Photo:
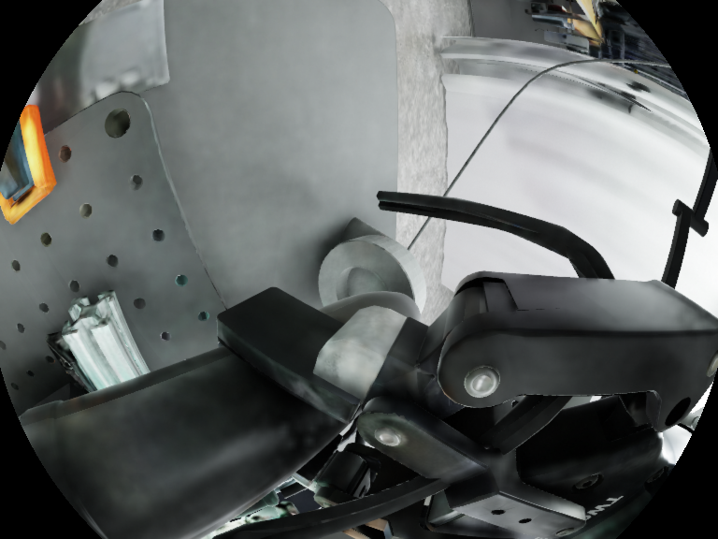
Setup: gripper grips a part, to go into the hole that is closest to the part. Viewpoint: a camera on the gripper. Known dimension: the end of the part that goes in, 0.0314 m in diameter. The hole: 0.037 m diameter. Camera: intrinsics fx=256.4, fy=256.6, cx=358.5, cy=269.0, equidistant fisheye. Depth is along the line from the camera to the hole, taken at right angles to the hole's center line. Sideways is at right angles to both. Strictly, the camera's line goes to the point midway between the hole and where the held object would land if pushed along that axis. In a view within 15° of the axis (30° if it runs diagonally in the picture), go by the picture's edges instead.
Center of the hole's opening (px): (361, 296)
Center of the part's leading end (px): (399, 315)
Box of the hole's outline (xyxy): [336, 266, 389, 325]
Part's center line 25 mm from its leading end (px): (375, 332)
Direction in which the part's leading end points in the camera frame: [0.55, -0.16, 0.82]
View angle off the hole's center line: 39.0°
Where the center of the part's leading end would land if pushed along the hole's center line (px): (404, 310)

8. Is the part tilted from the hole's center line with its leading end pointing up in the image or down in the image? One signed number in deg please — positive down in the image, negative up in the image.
5.0

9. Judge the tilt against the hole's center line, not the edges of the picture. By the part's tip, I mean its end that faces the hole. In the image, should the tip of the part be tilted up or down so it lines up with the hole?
up

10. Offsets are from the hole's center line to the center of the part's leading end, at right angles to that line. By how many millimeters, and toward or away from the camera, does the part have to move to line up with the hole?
17.3 mm away from the camera.

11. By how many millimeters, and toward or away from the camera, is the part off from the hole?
17.3 mm toward the camera.
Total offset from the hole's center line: 27.4 mm
